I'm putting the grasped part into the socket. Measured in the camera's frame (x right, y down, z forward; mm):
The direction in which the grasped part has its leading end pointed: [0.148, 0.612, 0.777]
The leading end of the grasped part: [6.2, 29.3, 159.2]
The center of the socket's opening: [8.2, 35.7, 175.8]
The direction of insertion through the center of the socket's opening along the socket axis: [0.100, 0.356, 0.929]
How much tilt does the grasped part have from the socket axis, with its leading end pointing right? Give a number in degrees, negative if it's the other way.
3

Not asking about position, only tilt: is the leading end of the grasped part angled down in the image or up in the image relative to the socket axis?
Down

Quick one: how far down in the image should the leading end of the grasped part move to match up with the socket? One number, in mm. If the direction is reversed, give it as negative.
0.0

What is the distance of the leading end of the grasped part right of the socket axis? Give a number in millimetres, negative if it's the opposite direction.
-0.1
